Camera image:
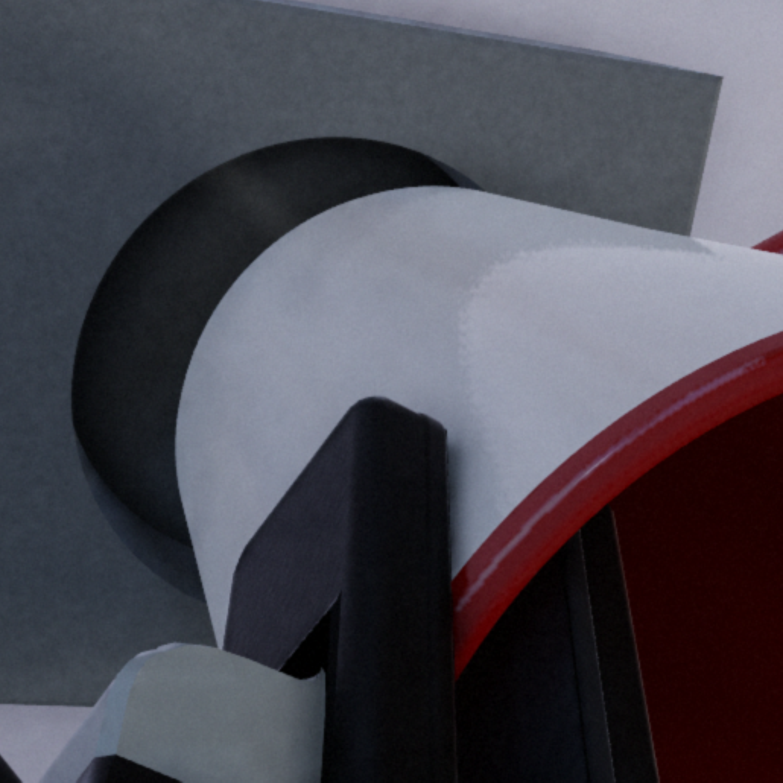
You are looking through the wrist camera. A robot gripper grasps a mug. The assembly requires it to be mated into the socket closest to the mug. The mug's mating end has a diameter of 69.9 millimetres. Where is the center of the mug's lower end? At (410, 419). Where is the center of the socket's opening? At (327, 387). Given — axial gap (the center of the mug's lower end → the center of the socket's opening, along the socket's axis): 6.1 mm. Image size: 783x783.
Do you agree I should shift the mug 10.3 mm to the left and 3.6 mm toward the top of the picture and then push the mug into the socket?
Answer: Not yet. Swing the mug's back end 2 degrees to the left, pivoting on its leading end. Then make that move, and guide it straight in.

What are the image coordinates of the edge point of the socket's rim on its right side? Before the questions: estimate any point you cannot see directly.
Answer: (562, 369)

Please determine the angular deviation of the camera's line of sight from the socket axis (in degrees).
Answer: 22

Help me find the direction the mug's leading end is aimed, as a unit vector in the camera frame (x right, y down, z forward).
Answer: [-0.28, -0.20, 0.94]

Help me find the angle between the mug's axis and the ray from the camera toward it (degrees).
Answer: 26

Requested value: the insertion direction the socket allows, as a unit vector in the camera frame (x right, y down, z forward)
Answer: [-0.25, -0.20, 0.95]

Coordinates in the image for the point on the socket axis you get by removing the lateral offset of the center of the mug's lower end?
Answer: (337, 400)

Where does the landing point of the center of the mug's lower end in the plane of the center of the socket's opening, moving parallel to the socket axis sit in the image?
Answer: (397, 406)
